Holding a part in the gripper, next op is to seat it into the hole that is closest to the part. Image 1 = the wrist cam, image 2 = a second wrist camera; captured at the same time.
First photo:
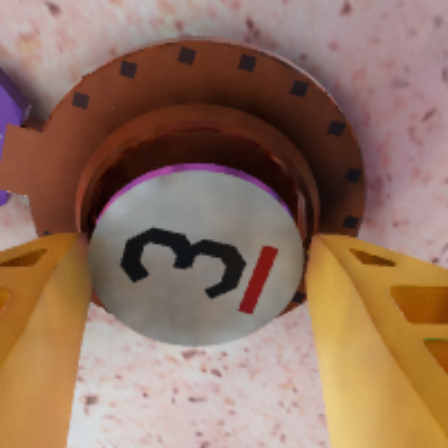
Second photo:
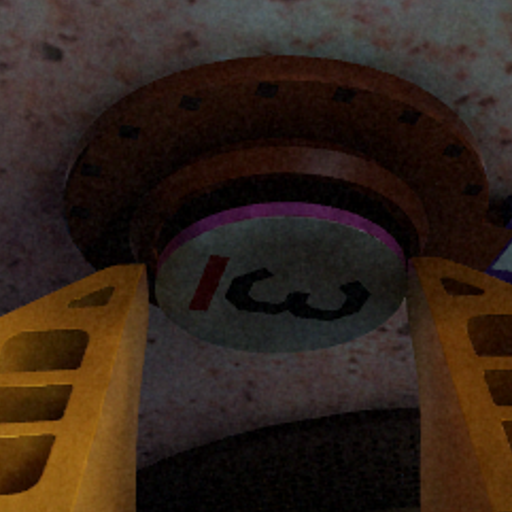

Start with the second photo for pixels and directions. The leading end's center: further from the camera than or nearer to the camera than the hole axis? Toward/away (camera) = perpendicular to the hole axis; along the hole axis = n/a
nearer
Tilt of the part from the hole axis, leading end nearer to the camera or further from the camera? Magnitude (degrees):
further, 0.4°
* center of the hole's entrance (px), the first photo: (197, 227)
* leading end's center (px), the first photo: (196, 254)
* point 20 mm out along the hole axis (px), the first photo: (195, 299)
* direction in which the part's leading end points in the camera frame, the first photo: [-0.02, -0.37, 0.93]
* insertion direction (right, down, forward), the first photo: [-0.01, -0.37, 0.93]
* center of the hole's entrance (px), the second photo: (281, 258)
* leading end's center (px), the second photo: (282, 274)
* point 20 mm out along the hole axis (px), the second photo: (283, 367)
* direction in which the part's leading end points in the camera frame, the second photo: [-0.07, -0.76, 0.65]
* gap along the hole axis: 5 mm
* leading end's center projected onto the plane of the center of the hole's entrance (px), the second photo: (282, 249)
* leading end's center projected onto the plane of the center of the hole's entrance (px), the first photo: (196, 239)
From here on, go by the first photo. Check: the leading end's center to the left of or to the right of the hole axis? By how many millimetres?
0 mm
